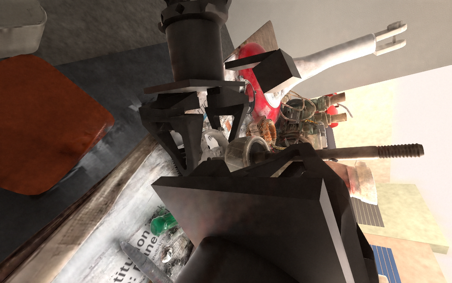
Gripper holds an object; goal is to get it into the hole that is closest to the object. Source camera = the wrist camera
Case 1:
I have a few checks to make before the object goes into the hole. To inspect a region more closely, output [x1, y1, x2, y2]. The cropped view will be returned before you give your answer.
[170, 110, 270, 210]
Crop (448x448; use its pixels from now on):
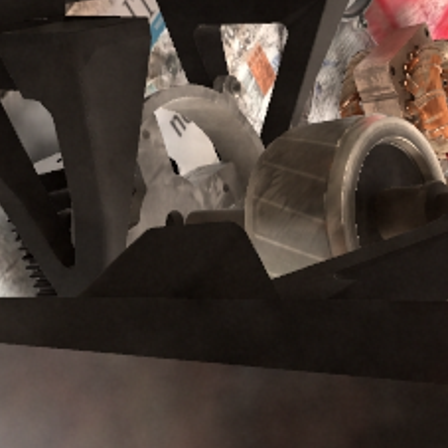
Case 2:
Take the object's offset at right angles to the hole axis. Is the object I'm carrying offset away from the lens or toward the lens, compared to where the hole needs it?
It's offset toward the lens.
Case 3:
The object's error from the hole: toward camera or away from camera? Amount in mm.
Toward camera, 3.7 mm.
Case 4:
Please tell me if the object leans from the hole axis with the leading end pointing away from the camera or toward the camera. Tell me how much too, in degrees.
Away, 9 degrees
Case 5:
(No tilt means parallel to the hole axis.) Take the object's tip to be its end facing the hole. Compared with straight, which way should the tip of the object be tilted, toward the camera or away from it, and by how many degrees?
Toward the camera, 9°
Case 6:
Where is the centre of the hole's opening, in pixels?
(175, 223)
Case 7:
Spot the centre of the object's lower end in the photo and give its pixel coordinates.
(195, 224)
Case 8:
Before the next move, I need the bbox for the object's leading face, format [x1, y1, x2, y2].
[185, 210, 205, 238]
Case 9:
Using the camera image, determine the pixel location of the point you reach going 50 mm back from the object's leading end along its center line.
(336, 217)
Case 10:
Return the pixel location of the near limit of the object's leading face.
(185, 225)
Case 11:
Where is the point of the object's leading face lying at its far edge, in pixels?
(205, 223)
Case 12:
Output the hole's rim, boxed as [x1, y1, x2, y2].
[165, 210, 184, 237]
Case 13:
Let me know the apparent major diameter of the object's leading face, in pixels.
28 px
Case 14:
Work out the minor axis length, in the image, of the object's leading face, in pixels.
20 px
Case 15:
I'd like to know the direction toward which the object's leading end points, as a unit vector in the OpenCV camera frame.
[-0.71, 0.11, 0.69]
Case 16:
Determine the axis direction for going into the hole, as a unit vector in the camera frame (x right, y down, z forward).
[-0.81, 0.11, 0.57]
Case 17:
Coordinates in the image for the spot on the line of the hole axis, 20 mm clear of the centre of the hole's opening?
(228, 220)
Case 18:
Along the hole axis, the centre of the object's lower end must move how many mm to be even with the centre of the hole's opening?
11.0 mm
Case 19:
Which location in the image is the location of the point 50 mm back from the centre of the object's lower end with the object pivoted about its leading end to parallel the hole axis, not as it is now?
(353, 214)
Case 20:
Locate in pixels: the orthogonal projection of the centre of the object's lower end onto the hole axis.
(203, 222)
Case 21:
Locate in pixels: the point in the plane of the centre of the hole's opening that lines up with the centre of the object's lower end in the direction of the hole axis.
(166, 226)
